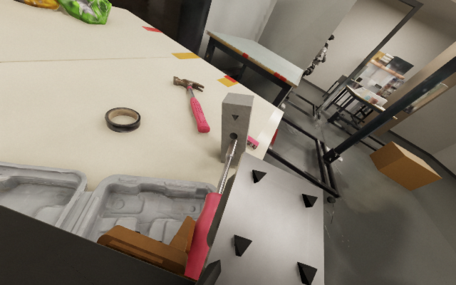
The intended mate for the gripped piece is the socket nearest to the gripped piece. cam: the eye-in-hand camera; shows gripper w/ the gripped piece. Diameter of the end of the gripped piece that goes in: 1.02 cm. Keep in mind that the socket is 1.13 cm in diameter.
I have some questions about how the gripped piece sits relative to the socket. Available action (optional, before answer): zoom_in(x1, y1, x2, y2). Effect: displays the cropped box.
zoom_in(180, 90, 280, 190)
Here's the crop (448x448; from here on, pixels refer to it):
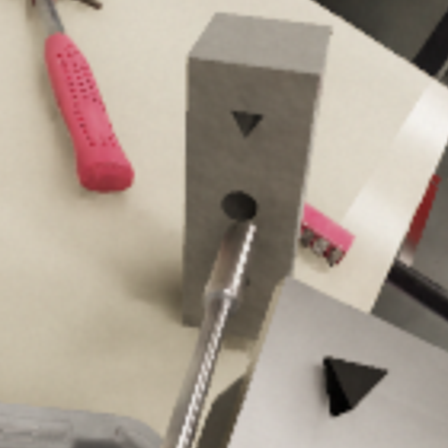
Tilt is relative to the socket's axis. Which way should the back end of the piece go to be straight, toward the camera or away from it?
Away from the camera, by 3°.
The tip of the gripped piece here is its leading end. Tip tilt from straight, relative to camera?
3° away from the camera.
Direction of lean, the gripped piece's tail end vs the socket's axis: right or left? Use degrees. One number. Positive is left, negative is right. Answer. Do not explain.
0
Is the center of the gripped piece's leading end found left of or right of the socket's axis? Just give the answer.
right
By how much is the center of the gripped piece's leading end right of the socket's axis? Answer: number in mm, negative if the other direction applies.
3.6
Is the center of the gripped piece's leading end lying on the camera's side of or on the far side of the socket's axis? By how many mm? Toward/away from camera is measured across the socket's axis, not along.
far side, 3.3 mm
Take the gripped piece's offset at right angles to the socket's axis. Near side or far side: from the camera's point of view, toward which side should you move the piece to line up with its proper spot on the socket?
Near side
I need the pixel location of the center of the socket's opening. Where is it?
(239, 206)
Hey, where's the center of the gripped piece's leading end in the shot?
(242, 235)
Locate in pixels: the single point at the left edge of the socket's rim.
(222, 201)
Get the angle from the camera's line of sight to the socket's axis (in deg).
36°
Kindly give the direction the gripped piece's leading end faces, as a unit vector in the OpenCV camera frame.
[0.21, -0.56, 0.81]
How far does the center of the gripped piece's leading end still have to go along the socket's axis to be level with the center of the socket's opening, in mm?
8.7 mm
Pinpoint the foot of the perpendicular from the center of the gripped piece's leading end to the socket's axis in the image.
(233, 223)
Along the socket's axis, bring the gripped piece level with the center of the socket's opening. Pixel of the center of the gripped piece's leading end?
(247, 218)
